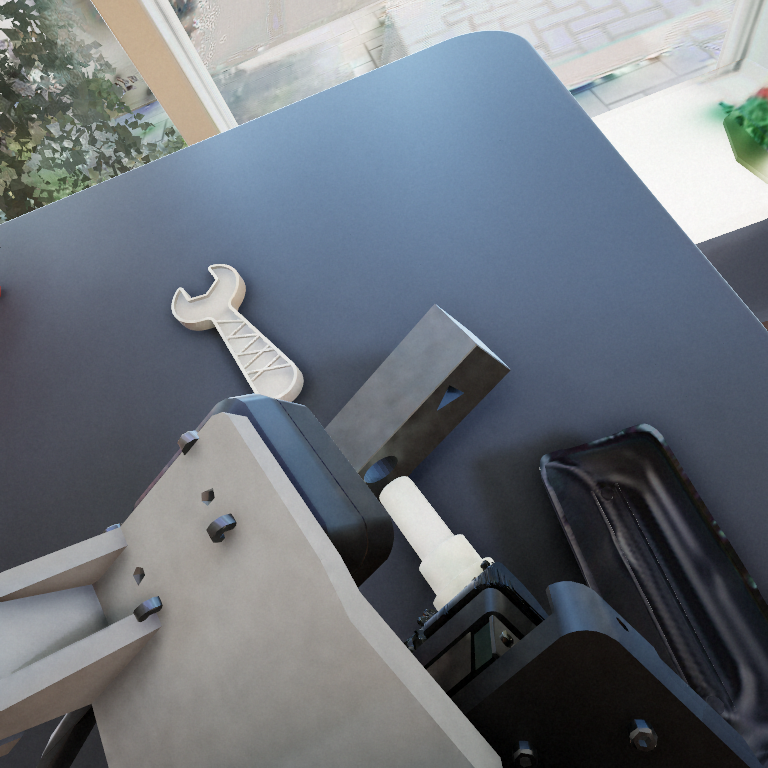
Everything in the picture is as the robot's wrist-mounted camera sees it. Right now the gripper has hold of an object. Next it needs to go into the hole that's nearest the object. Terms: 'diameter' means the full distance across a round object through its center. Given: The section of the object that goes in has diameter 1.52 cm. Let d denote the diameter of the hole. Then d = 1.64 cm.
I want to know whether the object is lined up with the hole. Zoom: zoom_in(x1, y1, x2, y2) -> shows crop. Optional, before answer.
zoom_in(300, 410, 520, 630)
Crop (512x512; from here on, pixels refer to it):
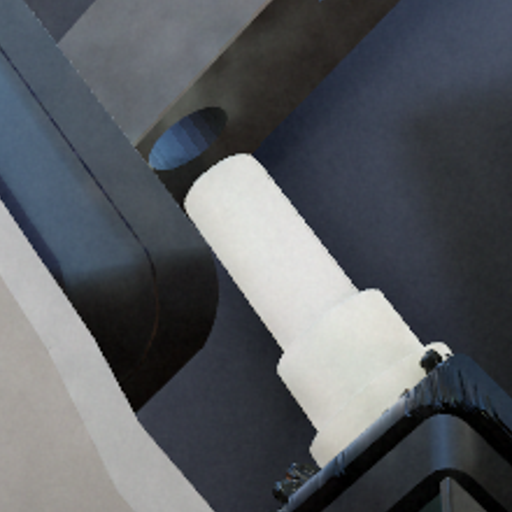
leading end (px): (218, 180)
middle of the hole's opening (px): (188, 138)
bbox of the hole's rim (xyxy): [149, 106, 227, 169]
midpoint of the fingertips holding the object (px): (418, 443)
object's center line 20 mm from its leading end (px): (284, 271)
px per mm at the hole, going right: 5.6
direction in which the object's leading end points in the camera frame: [-0.55, -0.65, 0.53]
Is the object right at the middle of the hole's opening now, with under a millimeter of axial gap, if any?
no
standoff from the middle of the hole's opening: 0.91 cm
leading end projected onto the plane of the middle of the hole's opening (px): (191, 142)
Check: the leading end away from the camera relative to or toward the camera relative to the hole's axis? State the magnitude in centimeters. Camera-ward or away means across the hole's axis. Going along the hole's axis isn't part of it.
away, 0.20 cm
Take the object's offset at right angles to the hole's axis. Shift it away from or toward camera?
Toward
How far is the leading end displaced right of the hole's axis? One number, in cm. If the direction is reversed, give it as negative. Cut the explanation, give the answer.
0.00
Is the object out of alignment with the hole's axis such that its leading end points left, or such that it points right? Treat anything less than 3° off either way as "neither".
neither
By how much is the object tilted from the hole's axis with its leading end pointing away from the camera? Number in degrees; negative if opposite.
-1
